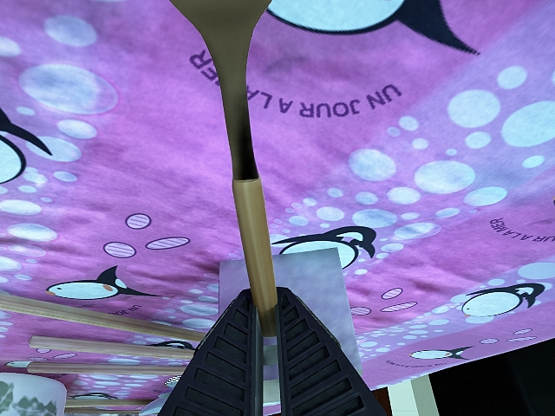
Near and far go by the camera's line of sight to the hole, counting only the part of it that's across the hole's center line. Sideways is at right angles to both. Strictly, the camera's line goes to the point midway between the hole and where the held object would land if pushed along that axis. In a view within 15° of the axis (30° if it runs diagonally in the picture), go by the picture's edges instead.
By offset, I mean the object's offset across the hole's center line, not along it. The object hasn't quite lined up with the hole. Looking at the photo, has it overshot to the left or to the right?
It has overshot to the right.
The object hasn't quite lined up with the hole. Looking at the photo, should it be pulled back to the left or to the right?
It should be pulled back to the left.
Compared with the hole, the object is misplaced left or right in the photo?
Right
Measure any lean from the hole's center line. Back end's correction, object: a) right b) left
b
